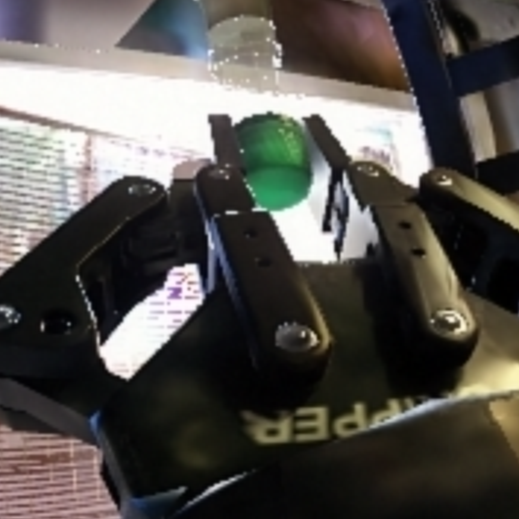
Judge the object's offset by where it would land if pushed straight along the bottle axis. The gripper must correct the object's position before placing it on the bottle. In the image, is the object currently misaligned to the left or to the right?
To the right
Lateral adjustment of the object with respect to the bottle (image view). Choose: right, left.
Left
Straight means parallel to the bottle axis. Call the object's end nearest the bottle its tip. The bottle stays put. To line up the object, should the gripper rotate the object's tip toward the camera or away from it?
Rotate the tip 24° toward the camera.
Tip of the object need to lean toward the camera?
Yes
